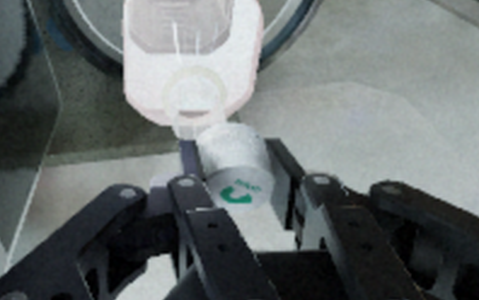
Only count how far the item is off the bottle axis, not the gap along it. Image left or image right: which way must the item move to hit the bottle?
Image left
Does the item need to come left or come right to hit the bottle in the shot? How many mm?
Left, 9.8 mm
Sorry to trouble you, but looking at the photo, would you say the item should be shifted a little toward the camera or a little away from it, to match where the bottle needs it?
toward
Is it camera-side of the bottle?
No.
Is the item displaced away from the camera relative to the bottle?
Yes
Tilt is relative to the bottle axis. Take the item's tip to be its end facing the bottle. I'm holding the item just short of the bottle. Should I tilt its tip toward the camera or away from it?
Away from the camera.
